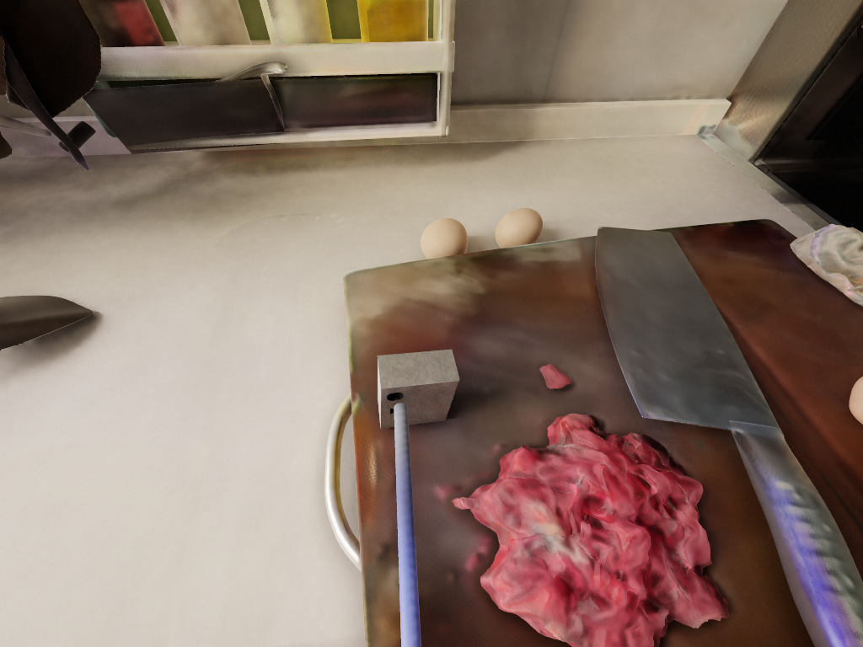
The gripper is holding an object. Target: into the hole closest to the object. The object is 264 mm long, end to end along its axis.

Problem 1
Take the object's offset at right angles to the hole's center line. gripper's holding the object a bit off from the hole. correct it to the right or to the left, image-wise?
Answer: to the left

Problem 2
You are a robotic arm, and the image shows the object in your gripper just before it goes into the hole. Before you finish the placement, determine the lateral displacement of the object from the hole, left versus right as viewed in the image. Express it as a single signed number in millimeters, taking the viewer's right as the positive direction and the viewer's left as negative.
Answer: +2 mm

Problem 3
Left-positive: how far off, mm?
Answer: -2 mm

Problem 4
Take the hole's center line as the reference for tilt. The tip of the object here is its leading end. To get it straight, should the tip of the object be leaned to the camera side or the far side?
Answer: Lean it 8° to the camera side.

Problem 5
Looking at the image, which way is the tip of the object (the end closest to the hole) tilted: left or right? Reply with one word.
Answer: right

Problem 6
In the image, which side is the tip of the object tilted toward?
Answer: Right
